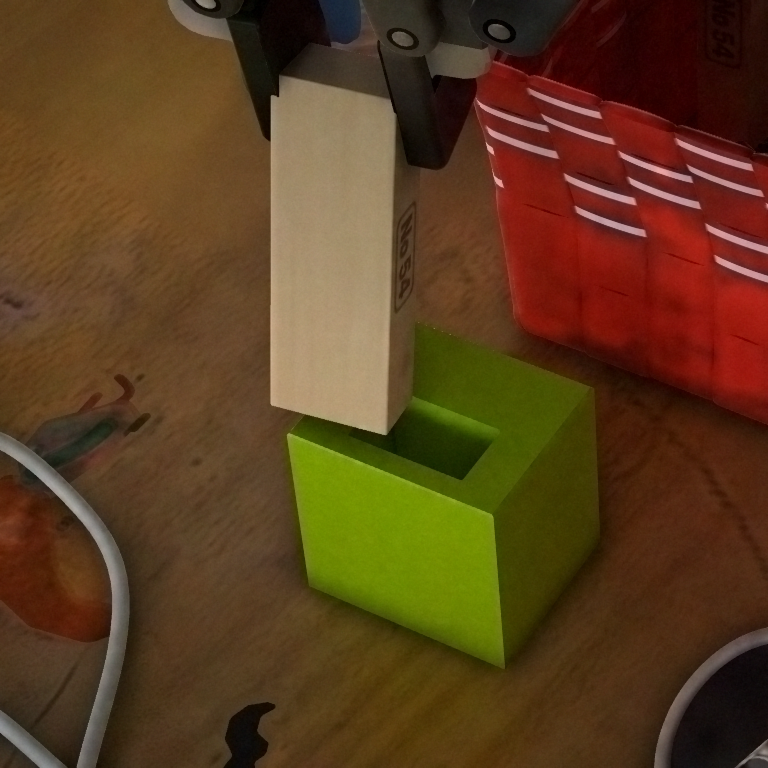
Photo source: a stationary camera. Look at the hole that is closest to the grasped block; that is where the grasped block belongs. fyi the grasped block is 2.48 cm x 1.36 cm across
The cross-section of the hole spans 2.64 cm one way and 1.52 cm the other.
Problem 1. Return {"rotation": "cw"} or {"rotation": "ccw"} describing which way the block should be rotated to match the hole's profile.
{"rotation": "cw"}
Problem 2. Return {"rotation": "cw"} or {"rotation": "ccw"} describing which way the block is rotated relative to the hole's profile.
{"rotation": "ccw"}
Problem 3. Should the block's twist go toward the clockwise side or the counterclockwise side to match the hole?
clockwise
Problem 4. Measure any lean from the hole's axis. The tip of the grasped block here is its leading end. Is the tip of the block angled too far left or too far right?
Too far left
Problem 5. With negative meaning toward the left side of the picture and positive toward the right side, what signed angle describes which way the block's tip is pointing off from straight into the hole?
-7°
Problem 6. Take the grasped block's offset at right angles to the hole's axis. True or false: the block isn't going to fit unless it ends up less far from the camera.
True
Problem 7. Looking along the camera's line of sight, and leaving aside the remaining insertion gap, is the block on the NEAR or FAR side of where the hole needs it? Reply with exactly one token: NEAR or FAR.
FAR
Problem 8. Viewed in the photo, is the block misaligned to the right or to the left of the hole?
Left
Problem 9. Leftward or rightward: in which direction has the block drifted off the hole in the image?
Leftward
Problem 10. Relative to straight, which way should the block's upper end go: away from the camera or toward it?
Its upper end should go toward the camera.
